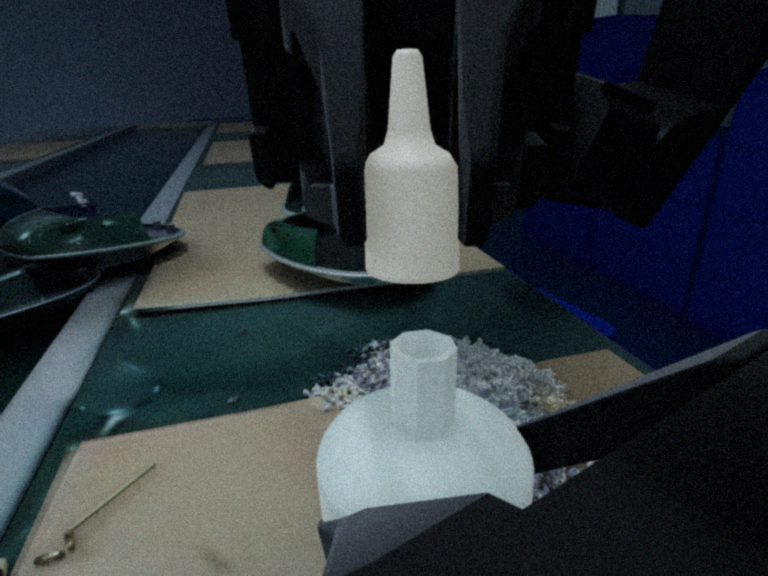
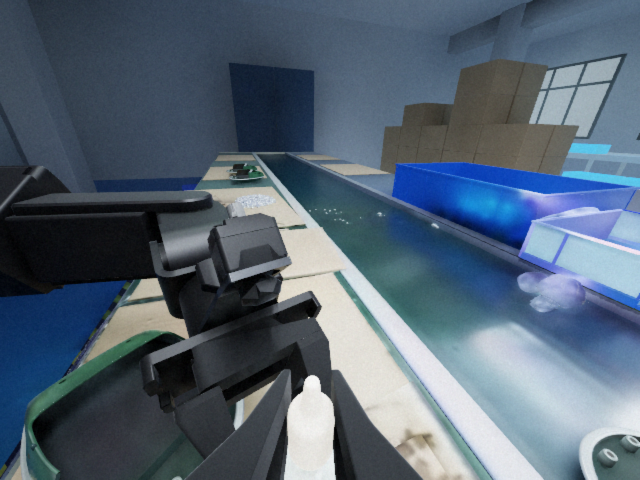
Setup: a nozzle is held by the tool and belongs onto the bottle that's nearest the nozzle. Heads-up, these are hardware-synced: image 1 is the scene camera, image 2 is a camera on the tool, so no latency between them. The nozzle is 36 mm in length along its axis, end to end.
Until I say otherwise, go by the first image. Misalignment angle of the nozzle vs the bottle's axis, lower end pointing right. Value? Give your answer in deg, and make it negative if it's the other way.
-1
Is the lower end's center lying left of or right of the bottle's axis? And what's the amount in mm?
1.9 mm left
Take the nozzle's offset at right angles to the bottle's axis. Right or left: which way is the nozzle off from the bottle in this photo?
It's off to the left.
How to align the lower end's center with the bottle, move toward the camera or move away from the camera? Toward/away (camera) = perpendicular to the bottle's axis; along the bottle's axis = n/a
Toward
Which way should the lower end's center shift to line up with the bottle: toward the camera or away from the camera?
Toward
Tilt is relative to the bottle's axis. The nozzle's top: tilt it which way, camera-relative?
Toward the camera.
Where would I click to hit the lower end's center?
[412, 267]
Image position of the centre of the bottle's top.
[423, 345]
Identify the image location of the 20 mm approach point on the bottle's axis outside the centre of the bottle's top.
[422, 246]
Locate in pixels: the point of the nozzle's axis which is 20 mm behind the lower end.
[412, 155]
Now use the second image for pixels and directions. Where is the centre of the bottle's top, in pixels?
[306, 458]
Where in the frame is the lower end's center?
[310, 441]
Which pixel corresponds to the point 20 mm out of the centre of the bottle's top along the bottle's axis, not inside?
[305, 429]
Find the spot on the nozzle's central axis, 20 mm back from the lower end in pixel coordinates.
[310, 409]
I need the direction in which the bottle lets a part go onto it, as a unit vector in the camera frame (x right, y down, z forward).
[-0.02, 0.91, 0.41]
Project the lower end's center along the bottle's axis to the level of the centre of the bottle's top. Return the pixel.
[310, 462]
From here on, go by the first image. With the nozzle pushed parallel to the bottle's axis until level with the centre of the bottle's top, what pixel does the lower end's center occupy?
[413, 341]
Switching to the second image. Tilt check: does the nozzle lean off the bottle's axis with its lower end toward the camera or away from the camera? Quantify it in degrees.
2° away
